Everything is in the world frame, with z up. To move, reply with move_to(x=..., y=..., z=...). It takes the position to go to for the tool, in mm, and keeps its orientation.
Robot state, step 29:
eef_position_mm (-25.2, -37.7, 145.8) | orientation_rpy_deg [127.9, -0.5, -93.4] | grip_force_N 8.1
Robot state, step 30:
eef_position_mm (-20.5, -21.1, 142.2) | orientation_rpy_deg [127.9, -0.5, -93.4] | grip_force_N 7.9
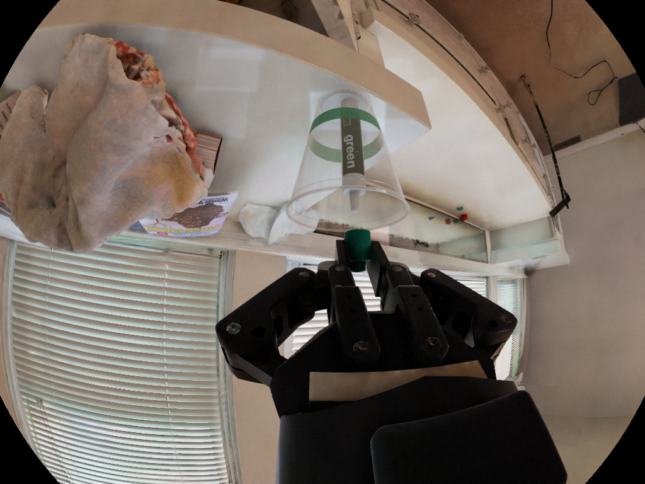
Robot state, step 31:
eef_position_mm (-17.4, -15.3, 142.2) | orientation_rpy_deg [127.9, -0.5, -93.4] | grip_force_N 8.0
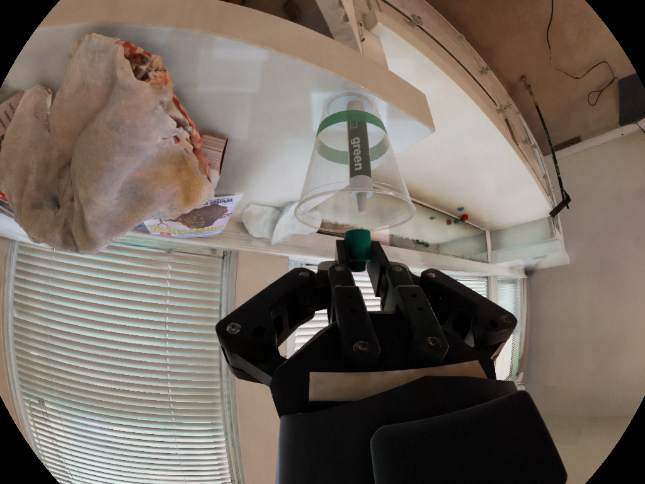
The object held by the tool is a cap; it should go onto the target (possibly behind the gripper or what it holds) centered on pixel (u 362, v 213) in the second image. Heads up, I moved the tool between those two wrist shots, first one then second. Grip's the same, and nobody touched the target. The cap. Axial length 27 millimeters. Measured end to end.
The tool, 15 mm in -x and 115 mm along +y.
move_to(x=-32.4, y=99.7, z=142.2)
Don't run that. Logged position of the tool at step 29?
(-25.2, -37.7, 145.8)
